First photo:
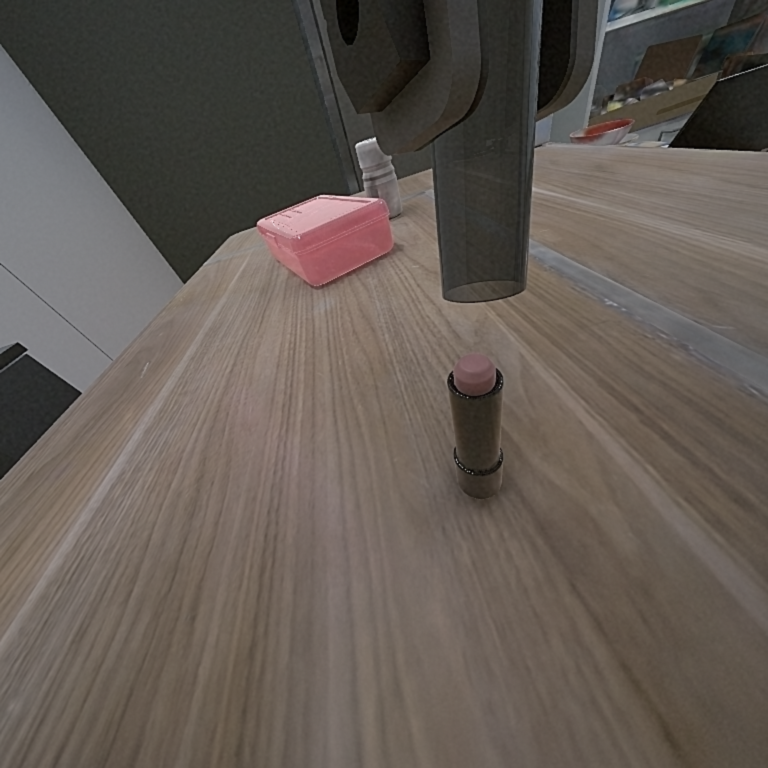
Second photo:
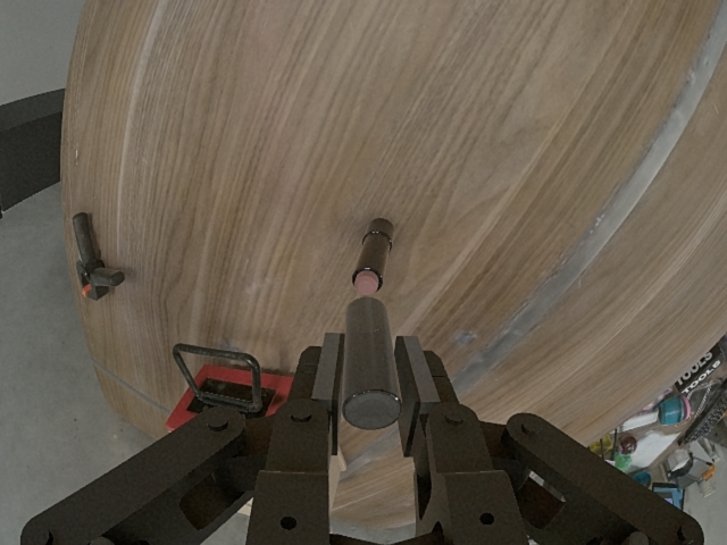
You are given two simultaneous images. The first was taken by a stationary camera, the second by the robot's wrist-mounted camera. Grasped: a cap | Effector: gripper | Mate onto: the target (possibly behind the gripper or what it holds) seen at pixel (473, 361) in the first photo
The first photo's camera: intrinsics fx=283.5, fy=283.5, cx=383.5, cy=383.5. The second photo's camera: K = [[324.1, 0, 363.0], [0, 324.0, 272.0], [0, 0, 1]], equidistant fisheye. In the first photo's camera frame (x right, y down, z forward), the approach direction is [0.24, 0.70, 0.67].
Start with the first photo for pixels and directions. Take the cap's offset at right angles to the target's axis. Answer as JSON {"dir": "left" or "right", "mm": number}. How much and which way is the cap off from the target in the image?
{"dir": "right", "mm": 2.6}
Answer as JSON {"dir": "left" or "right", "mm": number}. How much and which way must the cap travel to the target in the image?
{"dir": "left", "mm": 2.6}
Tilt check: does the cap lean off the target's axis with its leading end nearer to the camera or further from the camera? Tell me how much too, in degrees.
14° nearer
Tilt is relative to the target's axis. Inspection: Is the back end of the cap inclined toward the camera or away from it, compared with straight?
The back end is inclined 14° away from the camera.
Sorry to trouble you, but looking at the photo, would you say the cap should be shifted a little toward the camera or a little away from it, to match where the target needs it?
toward
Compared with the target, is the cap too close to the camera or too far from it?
Too far
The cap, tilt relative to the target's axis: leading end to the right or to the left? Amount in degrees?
0°
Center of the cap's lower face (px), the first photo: (482, 291)
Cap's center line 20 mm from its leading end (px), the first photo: (480, 190)
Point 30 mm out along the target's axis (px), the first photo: (469, 253)
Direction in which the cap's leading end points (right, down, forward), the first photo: [0.19, 0.85, 0.49]
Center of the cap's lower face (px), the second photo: (366, 315)
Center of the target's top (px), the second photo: (365, 288)
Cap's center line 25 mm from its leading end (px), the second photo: (368, 349)
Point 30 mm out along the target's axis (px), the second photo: (354, 329)
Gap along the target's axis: 19.8 mm
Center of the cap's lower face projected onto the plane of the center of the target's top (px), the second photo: (372, 289)
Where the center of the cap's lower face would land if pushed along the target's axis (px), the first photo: (483, 355)
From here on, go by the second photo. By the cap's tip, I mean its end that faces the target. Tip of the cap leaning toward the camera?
No
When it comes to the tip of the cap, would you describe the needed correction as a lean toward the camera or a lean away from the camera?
Toward
